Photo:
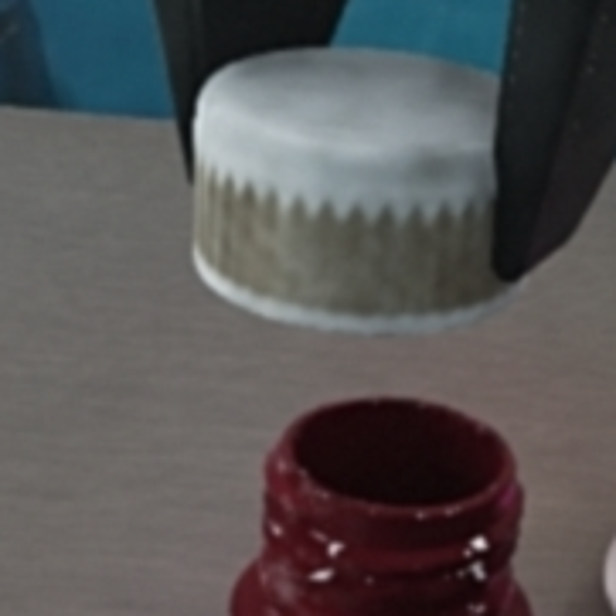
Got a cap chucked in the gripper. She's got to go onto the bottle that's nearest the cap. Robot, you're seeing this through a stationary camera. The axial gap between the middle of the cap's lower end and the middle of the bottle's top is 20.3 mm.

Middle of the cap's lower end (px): (361, 262)
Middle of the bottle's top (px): (398, 450)
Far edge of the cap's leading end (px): (369, 202)
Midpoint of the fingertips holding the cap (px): (368, 211)
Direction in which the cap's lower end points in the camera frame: [-0.07, 0.80, 0.60]
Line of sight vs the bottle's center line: 61°
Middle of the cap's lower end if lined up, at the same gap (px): (416, 258)
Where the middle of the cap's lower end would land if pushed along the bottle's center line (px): (348, 456)
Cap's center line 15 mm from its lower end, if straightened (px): (373, 93)
